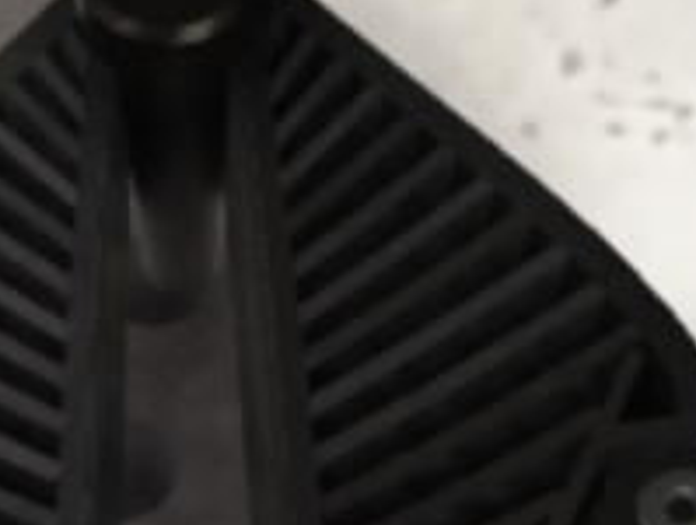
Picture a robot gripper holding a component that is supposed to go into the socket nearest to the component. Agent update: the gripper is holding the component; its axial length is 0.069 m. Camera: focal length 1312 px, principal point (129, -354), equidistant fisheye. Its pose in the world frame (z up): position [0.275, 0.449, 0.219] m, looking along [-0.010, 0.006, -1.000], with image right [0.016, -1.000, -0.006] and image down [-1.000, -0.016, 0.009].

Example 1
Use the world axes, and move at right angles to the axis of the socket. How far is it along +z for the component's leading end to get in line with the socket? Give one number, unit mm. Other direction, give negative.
-0.3

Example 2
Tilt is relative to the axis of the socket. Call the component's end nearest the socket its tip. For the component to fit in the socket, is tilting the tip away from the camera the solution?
No

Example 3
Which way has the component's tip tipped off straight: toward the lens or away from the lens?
Away from the lens, by 25°.

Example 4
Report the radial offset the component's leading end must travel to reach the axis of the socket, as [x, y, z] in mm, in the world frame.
[0.1, 3.3, -0.3]

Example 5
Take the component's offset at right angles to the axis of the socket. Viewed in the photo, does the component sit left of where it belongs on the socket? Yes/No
No

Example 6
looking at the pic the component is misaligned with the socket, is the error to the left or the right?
to the right

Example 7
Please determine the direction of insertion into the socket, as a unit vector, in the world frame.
[-0.93, 0.00, -0.36]

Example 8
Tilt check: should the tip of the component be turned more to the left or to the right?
left

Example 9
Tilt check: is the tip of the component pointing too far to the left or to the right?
right

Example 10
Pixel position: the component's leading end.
(182, 261)

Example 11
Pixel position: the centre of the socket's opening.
(150, 279)

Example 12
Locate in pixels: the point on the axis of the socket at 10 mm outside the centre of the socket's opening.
(152, 218)

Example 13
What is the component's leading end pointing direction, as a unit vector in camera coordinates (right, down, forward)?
[0.05, 0.68, 0.73]

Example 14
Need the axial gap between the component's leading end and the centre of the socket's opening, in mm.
3.5

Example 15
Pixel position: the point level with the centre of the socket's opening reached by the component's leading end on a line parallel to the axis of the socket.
(181, 282)

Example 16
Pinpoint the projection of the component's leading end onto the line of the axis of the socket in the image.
(151, 258)
